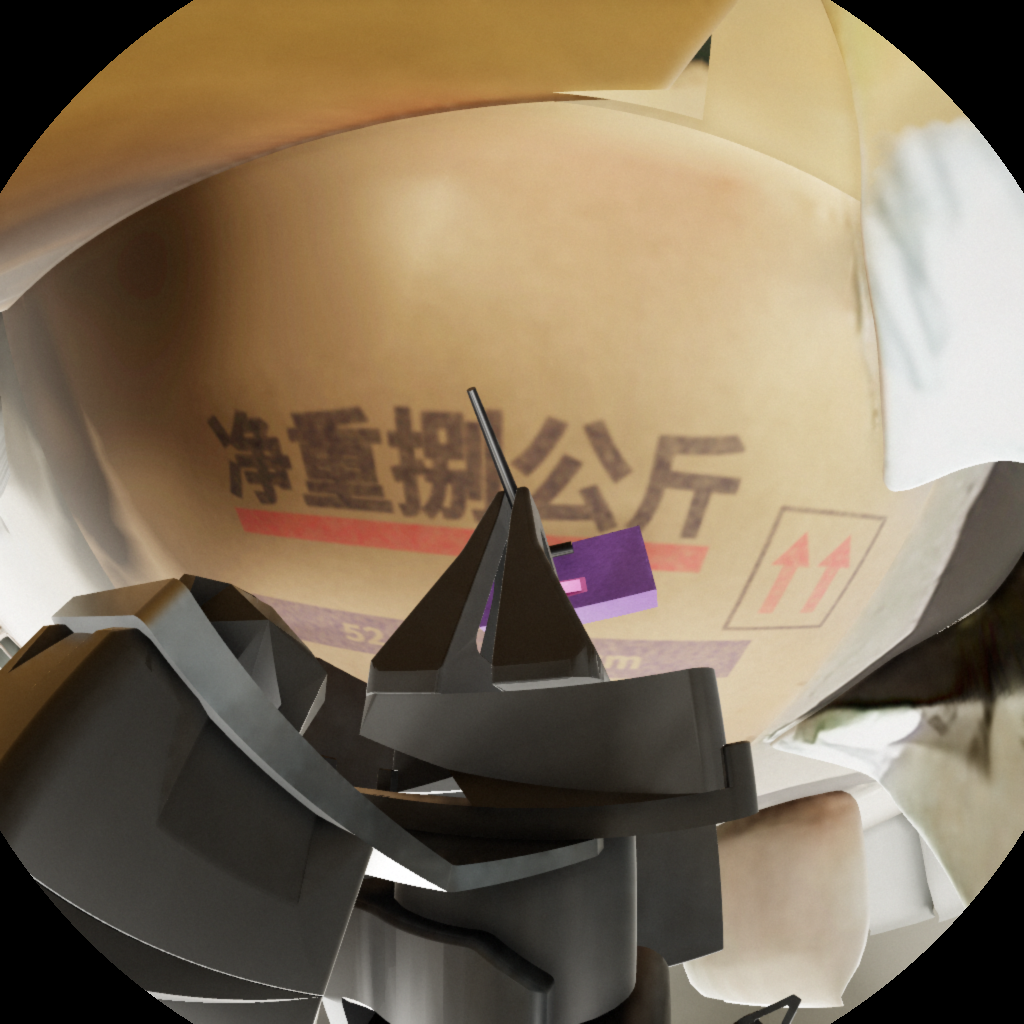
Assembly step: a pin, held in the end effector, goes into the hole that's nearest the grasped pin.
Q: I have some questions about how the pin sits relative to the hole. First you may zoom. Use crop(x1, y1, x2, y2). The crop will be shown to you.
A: crop(330, 340, 680, 690)
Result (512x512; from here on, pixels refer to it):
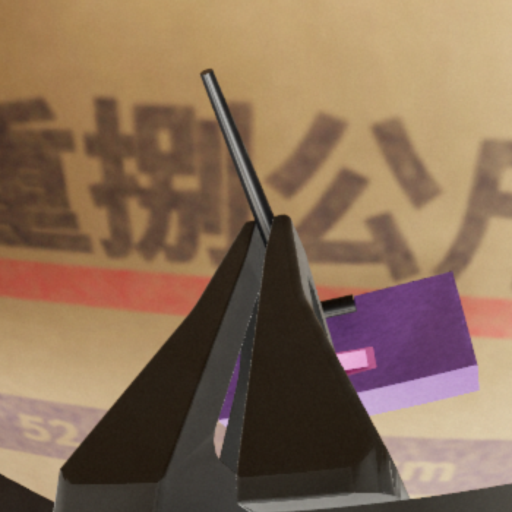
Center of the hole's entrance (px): (318, 369)
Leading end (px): (304, 320)
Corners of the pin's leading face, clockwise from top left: (254, 325), (356, 303), (357, 315), (254, 336)
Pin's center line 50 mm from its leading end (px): (242, 163)
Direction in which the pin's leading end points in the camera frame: [0.30, 0.74, 0.61]
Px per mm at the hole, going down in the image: 3.1
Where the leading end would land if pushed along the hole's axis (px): (327, 356)

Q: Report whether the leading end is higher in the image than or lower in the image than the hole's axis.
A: Higher

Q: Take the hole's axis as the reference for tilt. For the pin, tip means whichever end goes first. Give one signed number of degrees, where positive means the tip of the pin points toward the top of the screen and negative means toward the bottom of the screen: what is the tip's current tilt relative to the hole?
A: -16

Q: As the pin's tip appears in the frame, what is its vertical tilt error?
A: Tip tilted down

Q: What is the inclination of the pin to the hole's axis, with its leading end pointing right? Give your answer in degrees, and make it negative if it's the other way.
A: -1
